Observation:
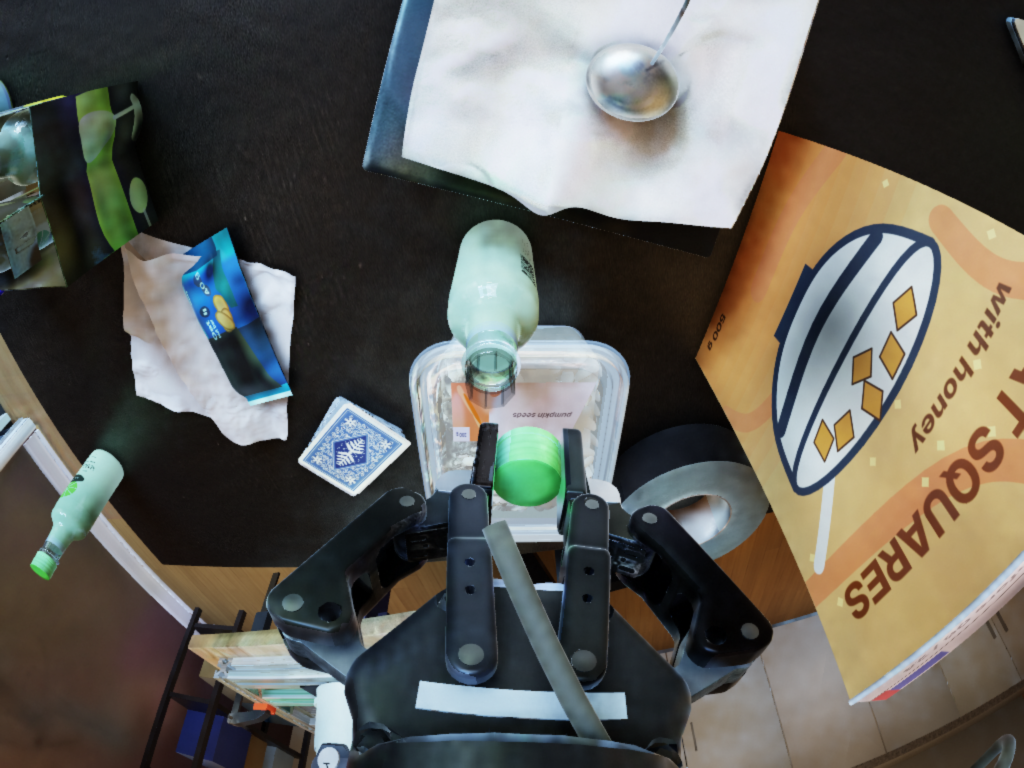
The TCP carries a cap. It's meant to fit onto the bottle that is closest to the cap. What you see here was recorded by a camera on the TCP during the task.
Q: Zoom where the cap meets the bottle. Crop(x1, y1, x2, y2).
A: crop(420, 300, 640, 520)
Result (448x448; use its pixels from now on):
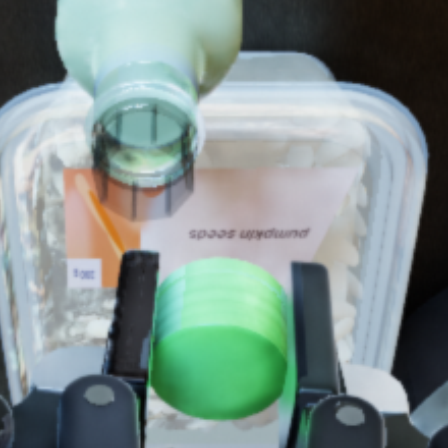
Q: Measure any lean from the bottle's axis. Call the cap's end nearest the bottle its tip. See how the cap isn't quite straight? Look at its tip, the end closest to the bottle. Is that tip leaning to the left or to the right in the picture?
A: Right
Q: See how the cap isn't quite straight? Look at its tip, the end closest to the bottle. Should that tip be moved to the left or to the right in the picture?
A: Left
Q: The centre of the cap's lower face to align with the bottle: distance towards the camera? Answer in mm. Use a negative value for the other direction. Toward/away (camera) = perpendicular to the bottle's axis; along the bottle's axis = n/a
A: +14.0
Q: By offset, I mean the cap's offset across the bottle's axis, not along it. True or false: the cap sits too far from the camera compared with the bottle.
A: True
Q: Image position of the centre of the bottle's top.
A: [143, 182]
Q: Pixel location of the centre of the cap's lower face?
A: [221, 308]
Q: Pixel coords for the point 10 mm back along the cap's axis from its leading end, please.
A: [219, 345]
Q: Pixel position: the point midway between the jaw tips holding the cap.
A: [220, 298]
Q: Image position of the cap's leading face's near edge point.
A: [222, 256]
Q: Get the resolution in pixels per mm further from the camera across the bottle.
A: 4.1
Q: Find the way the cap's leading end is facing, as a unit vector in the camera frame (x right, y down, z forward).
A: [0.06, -0.58, 0.81]
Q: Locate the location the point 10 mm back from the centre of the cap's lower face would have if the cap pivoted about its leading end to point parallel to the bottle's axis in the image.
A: [223, 345]
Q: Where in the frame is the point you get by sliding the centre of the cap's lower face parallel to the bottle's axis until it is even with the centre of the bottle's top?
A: [217, 236]
